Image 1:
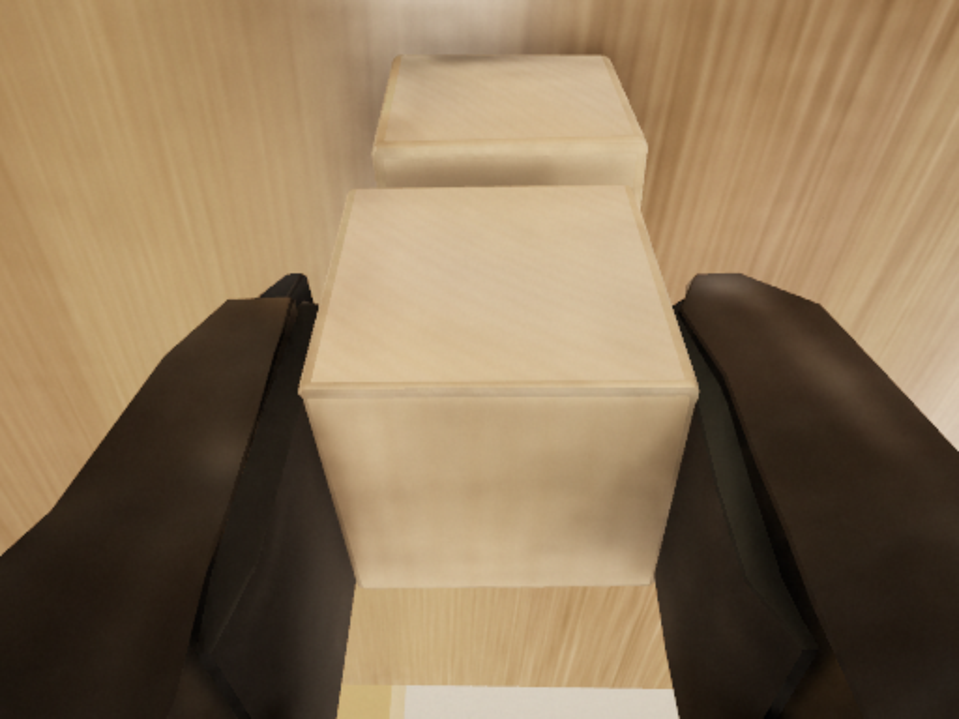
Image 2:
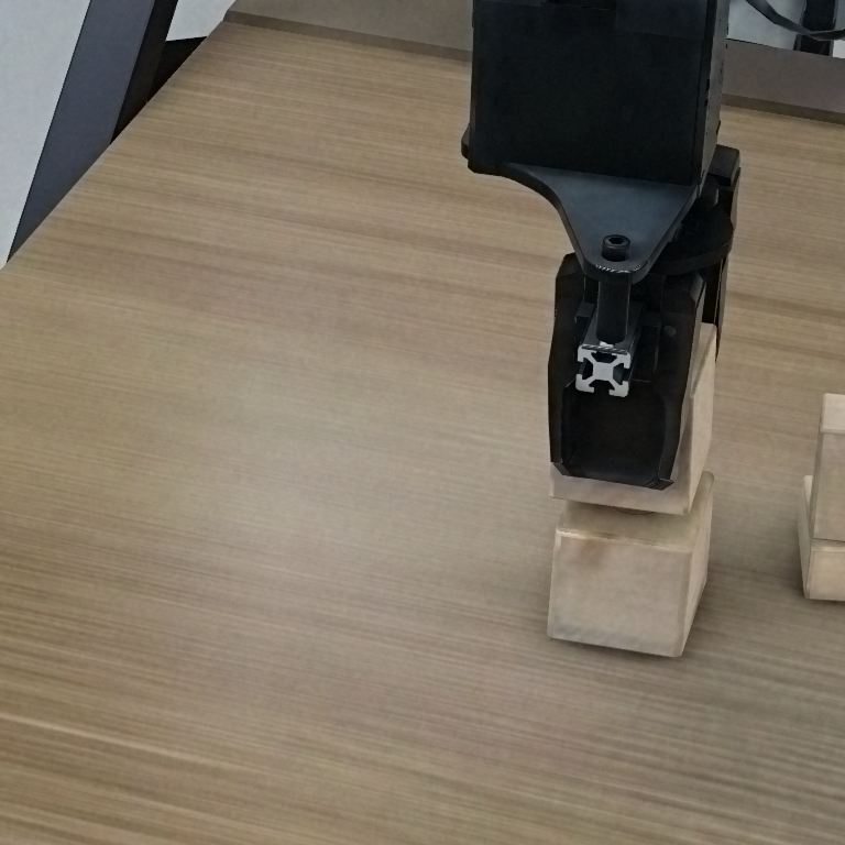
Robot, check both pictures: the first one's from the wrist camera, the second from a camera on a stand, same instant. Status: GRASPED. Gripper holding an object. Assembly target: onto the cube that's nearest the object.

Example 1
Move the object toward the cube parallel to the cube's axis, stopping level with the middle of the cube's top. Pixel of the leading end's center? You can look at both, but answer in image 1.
(494, 269)
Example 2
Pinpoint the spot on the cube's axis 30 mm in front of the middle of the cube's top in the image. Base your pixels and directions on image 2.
(646, 379)
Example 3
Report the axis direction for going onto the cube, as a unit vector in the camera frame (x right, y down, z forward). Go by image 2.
[-0.03, 0.84, 0.55]
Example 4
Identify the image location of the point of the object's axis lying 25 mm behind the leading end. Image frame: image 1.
(498, 459)
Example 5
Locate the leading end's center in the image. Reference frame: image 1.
(495, 297)
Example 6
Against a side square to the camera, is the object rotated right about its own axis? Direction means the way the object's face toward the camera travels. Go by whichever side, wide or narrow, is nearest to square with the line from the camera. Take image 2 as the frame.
no
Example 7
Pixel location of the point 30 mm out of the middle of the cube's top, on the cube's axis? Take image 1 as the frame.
(524, 437)
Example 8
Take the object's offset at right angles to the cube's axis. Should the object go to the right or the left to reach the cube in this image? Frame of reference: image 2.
The right
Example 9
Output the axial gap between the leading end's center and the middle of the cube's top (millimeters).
6 mm
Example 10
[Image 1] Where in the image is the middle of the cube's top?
(511, 256)
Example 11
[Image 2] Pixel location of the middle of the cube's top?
(636, 498)
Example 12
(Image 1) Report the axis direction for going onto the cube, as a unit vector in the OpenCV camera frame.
[-0.01, -0.66, 0.75]
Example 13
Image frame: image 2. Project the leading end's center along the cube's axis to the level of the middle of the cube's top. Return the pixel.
(629, 492)
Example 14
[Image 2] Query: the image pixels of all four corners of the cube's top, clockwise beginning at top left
(582, 448), (715, 469), (693, 551), (554, 528)
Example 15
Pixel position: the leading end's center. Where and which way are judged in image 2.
(630, 469)
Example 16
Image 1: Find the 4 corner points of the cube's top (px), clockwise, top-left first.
(367, 147), (654, 138), (626, 343), (397, 350)
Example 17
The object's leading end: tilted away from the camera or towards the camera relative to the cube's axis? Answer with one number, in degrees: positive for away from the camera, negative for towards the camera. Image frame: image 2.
-0.9
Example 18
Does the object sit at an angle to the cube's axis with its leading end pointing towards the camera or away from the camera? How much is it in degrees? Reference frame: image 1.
towards, 0.6 deg
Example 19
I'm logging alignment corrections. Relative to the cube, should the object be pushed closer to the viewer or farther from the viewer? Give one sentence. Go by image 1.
It should be pushed closer to the viewer.
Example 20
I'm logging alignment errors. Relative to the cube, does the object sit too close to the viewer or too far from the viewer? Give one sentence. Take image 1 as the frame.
It sits too far from the viewer.
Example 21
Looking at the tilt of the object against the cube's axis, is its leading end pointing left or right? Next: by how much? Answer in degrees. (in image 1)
right, 0.8 deg
